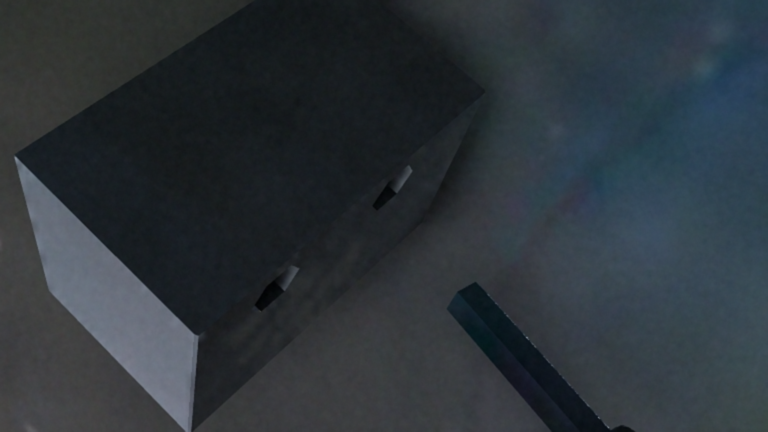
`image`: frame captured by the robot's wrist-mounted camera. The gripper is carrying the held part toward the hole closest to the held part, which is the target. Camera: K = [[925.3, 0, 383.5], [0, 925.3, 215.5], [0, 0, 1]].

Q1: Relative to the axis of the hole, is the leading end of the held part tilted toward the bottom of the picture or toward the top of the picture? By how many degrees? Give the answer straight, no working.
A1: 5.6° up
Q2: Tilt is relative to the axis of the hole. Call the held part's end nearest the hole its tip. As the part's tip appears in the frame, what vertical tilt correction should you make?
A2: Tip tilted down
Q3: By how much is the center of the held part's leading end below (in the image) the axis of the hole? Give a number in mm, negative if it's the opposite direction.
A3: 5.9
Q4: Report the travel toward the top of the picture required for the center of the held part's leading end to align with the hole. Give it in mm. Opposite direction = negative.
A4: 5.9
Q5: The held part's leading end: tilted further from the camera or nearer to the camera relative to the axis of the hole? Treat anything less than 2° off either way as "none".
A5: Further
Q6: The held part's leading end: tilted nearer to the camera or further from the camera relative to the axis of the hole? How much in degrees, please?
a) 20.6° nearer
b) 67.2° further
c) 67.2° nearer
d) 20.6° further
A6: d
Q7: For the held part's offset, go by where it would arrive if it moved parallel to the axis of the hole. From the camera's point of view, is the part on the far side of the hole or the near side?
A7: The far side
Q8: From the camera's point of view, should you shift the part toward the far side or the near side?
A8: The near side
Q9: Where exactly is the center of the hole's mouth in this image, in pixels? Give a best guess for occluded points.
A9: (392, 188)
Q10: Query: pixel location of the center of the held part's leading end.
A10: (464, 298)
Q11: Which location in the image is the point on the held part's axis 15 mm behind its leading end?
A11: (519, 360)
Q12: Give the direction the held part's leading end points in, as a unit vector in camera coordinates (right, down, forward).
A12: [-0.56, -0.64, 0.53]
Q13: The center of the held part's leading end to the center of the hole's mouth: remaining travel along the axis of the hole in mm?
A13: 22.1 mm
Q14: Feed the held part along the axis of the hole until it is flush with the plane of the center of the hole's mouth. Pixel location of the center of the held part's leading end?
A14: (373, 215)
